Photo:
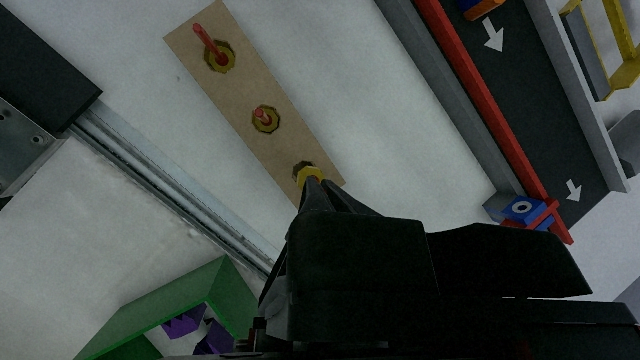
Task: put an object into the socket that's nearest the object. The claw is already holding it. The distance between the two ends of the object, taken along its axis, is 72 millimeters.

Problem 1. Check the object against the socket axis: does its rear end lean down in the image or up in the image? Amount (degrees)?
Can't tell exactly from this view: probably between 47 deg up and 21 deg down. I'd look again from closer, or from another side.
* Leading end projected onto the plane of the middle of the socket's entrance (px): (304, 171)
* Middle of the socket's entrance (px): (305, 173)
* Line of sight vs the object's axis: 13 deg

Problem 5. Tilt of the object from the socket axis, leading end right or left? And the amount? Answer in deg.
Unclear from this view: probably between 46 deg left and 23 deg right. I'd look again from closer, or from another side.
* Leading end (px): (306, 175)

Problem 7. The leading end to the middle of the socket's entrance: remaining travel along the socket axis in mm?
Hard to tell from nearly end-on: roughly 15 to 38 mm. A look from the side would settle it.
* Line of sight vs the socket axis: 12 deg
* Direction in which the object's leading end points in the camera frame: [-0.20, -0.20, 0.96]

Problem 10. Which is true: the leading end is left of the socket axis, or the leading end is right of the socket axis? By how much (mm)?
Left, 0.8 mm
